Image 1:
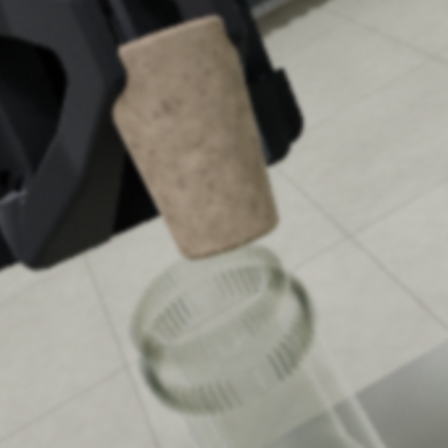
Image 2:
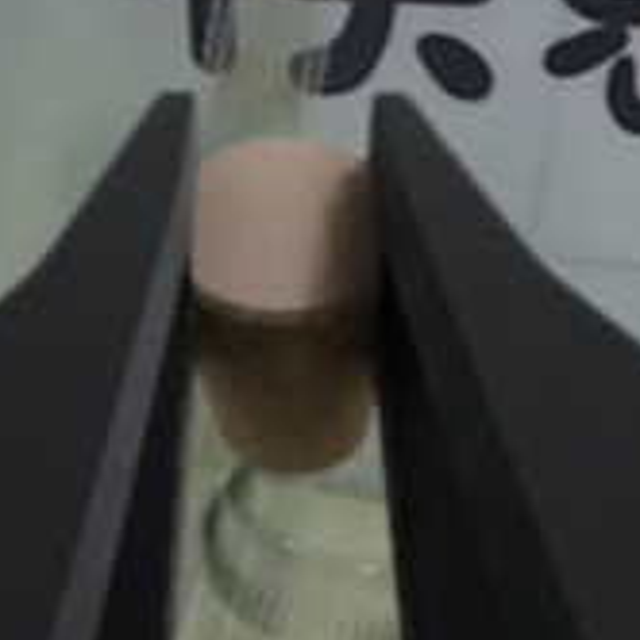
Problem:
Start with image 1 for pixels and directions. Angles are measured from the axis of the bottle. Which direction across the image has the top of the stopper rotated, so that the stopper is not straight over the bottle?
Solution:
Right

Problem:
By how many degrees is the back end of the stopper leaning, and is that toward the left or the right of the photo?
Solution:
8°, toward the right.

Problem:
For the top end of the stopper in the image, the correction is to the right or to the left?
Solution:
left

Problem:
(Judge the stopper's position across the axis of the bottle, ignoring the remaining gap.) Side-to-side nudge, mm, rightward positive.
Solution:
-8.3 mm

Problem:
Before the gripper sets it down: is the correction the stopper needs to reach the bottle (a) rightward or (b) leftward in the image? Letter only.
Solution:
b

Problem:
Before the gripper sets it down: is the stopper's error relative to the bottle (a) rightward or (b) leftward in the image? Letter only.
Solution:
a

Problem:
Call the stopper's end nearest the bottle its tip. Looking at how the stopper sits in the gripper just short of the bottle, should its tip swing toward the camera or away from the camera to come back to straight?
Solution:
Its tip should swing 21° away from the camera.

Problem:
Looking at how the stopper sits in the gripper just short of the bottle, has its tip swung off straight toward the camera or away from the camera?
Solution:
Its tip has swung 21° toward the camera.

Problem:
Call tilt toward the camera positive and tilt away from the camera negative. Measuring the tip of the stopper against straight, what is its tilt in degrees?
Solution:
+21°
